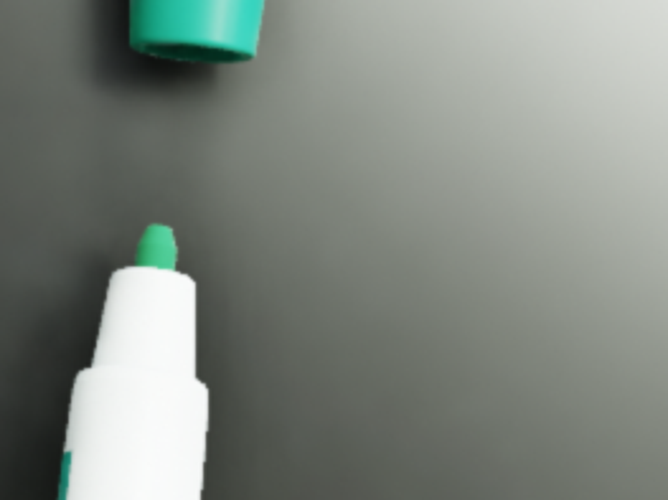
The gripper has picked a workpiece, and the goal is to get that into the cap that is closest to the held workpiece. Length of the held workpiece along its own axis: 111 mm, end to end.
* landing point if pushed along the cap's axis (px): [180, 48]
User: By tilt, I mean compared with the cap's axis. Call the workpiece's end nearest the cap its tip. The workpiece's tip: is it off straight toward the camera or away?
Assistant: Away, by 15°.
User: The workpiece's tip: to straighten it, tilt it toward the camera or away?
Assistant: Toward, by 15°.
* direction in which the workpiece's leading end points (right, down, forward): [0.12, -0.97, 0.21]
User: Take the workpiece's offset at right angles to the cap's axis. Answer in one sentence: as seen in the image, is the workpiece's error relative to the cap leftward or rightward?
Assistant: Its error is leftward.
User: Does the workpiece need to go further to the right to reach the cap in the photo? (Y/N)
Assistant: Y
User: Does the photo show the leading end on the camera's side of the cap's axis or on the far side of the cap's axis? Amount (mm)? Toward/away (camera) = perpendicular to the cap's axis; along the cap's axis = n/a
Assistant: Can't tell exactly from this view: probably between 7 mm to the camera's side and 4 mm to the far side. A closer look or another angle would help.
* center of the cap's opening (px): [192, 52]
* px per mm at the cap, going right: 7.6
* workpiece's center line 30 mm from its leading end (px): [134, 451]
